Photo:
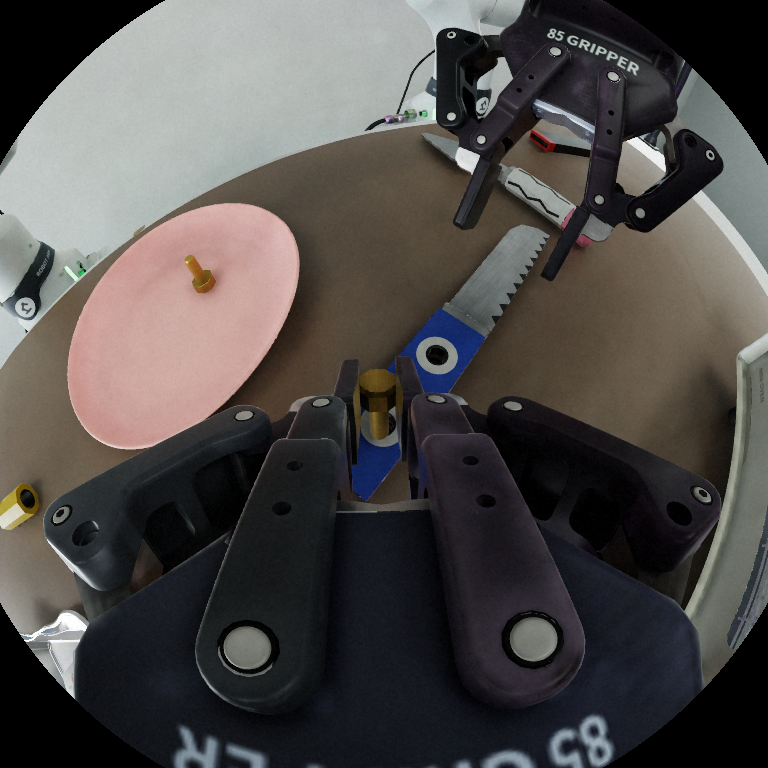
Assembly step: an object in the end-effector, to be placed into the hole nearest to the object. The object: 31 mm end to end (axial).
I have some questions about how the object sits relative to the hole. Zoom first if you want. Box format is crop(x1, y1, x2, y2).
crop(330, 370, 430, 470)
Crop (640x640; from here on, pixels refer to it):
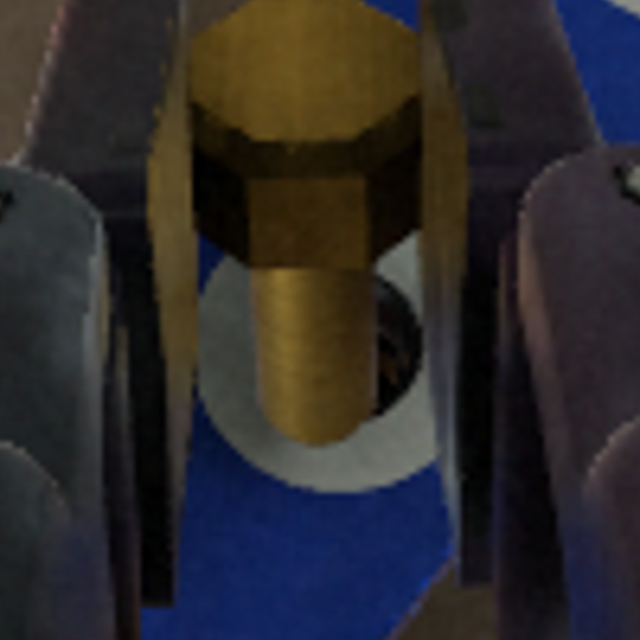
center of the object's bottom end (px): (318, 413)
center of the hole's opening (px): (340, 344)
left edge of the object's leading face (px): (263, 414)
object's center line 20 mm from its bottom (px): (309, 200)
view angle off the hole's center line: 14°
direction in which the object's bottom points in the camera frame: [0.02, 0.76, 0.64]
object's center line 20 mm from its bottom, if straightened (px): (319, 341)
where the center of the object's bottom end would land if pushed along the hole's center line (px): (318, 421)
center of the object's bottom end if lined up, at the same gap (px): (340, 335)
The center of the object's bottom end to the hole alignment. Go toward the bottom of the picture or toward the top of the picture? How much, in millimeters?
5.6 mm up
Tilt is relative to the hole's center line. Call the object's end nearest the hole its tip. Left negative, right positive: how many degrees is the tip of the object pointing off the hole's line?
2°
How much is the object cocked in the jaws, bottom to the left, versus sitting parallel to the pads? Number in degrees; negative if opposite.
-1
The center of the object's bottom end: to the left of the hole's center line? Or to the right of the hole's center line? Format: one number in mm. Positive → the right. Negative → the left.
-1.5
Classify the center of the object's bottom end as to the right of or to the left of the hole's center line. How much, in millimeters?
1.5 mm left
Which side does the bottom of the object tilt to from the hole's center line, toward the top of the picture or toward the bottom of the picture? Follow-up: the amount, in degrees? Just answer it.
28° down
